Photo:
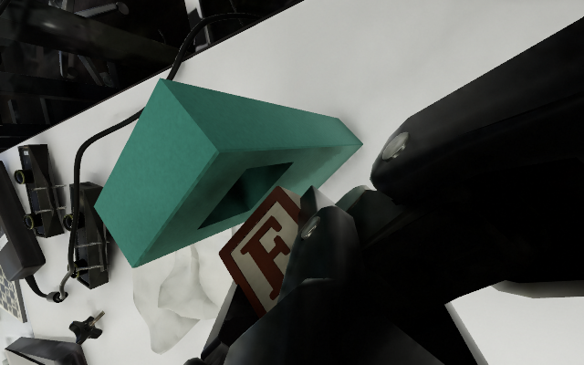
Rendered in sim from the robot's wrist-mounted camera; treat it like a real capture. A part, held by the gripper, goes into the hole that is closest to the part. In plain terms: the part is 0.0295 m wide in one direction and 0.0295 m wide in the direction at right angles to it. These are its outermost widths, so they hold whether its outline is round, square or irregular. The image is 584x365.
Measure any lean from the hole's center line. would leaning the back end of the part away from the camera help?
yes

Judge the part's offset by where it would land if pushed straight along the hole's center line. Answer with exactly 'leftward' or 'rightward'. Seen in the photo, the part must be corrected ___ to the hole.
rightward

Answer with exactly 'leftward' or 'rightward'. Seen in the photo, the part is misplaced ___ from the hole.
leftward

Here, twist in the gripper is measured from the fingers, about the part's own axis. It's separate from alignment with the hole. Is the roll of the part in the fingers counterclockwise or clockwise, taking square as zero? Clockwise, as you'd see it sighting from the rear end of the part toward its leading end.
clockwise

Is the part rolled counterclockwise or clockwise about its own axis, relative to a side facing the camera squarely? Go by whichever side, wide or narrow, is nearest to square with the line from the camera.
counterclockwise

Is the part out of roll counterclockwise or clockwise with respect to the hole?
clockwise

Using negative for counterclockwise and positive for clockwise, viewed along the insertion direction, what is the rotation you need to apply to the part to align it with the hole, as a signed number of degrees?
-15.0°

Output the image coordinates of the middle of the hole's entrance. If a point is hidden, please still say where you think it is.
(248, 193)

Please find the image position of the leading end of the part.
(272, 225)

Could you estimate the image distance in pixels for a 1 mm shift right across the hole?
2.8

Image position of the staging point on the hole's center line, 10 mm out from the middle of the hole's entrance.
(265, 214)

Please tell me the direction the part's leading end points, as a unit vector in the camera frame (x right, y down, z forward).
[-0.59, -0.62, 0.52]

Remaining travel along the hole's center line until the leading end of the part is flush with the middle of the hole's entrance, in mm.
14.5 mm

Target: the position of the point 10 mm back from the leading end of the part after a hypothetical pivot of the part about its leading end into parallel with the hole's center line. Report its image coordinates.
(290, 248)

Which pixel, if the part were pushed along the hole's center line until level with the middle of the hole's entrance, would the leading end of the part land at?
(247, 194)
